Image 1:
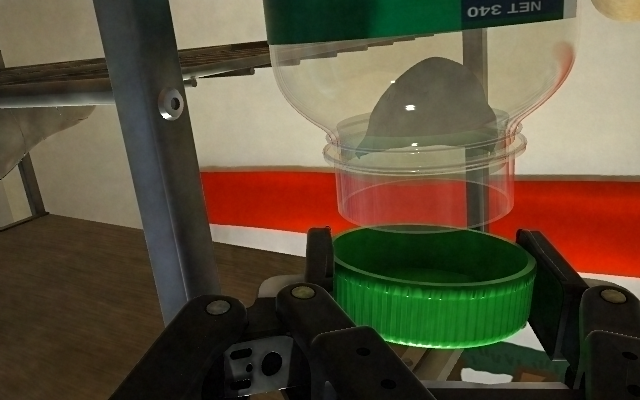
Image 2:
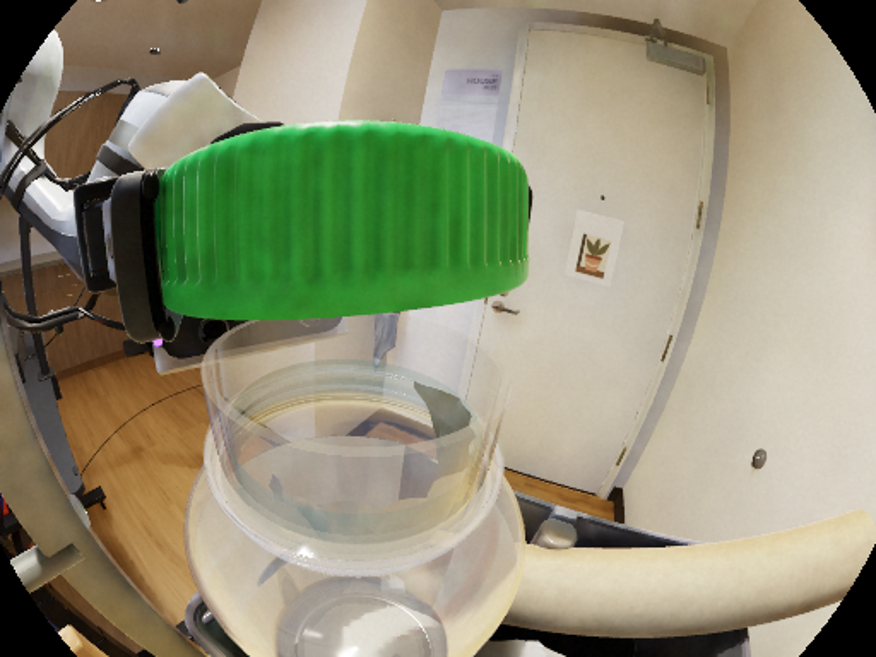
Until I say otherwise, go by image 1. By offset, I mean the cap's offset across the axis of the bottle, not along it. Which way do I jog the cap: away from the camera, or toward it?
away
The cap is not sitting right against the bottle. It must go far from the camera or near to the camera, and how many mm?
Far from the camera, by 6.7 mm.
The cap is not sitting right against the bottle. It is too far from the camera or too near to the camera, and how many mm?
Too near to the camera, by 6.7 mm.
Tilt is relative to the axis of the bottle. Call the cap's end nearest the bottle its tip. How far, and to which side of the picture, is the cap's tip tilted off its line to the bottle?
5° to the right
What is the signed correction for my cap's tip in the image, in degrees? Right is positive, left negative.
-5°
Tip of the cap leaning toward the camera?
No
